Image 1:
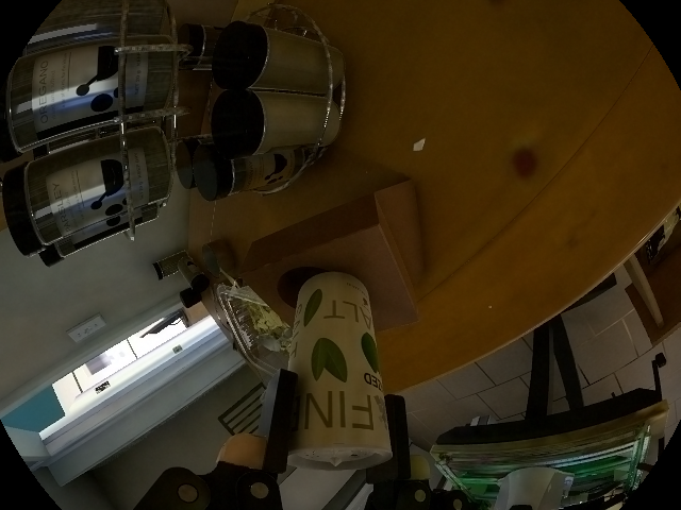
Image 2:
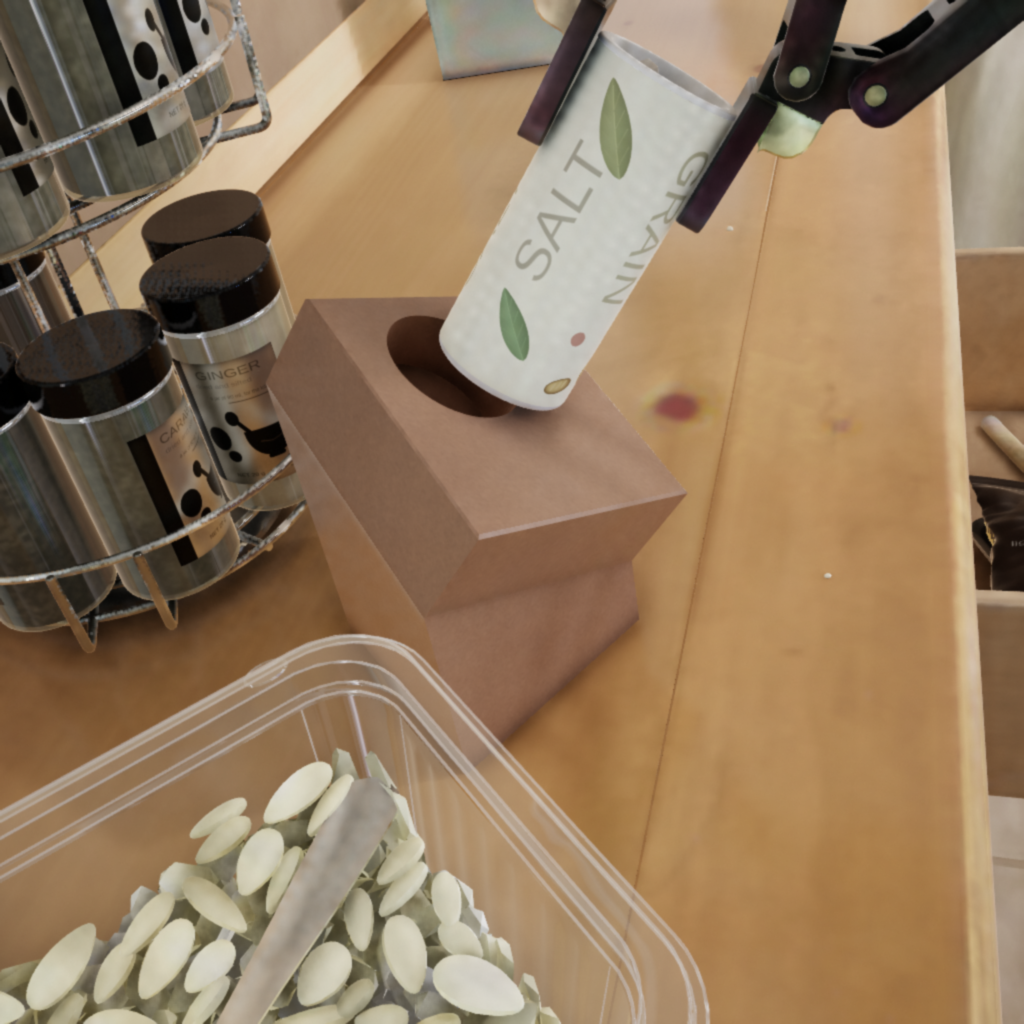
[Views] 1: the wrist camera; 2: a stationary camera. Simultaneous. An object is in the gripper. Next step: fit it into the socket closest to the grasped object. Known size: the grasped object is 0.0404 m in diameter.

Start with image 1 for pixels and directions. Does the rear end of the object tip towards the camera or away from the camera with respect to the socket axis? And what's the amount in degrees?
towards, 9°
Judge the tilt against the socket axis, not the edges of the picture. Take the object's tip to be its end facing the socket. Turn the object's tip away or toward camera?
toward
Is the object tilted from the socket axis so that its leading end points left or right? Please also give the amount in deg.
left, 2°
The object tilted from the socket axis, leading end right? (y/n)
no
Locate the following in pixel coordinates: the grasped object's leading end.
[333, 298]
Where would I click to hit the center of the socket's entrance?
[311, 292]
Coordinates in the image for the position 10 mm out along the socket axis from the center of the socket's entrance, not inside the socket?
[309, 305]
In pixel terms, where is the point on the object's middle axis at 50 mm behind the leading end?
[333, 371]
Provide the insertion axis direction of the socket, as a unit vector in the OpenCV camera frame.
[0.03, -0.65, 0.76]
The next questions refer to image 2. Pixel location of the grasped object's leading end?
[500, 370]
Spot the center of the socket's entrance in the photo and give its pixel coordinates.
[454, 365]
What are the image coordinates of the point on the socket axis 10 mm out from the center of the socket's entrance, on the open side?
[470, 338]
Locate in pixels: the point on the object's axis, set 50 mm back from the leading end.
[588, 217]
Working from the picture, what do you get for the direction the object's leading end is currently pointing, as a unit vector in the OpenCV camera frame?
[-0.47, 0.76, 0.45]
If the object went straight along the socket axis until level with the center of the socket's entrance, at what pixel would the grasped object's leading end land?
[494, 378]
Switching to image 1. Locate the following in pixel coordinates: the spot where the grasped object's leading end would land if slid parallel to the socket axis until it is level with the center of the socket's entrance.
[333, 294]
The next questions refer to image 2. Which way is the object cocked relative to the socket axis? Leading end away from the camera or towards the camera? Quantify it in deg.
towards, 9°
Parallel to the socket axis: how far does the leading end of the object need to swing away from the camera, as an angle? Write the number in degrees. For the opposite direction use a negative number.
9
